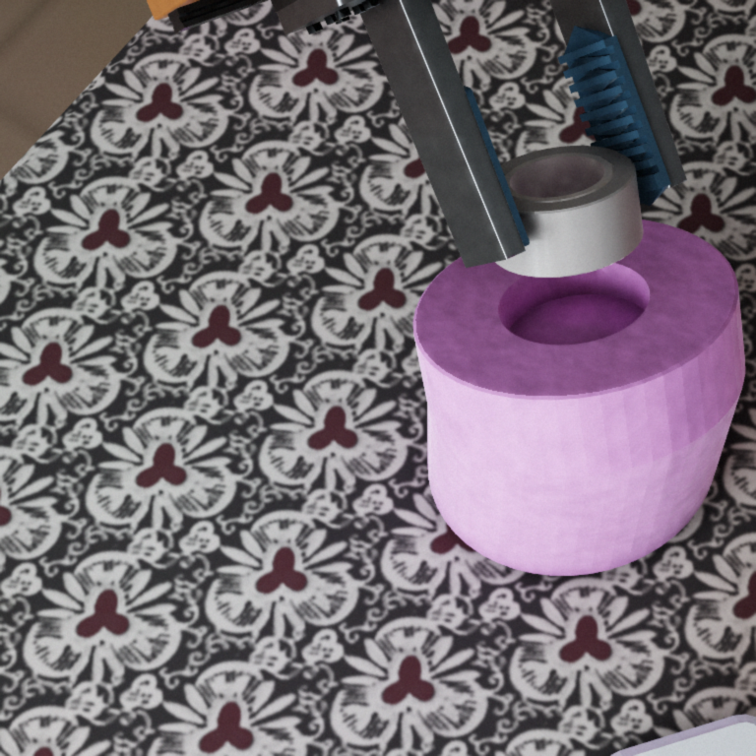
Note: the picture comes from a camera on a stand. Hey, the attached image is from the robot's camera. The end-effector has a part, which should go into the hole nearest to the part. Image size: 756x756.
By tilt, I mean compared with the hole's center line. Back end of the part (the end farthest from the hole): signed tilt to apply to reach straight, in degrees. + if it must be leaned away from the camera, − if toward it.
-6°
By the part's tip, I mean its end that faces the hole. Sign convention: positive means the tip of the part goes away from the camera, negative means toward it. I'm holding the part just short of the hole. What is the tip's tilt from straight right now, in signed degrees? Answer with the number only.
-6
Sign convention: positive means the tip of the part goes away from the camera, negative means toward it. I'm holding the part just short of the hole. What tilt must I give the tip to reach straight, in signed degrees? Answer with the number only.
6
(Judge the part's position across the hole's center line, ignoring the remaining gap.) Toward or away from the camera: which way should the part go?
Away from the camera
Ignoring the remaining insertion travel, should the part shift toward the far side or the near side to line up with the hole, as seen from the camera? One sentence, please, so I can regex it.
It should shift toward the far side.
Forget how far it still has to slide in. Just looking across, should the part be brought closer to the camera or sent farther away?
farther away
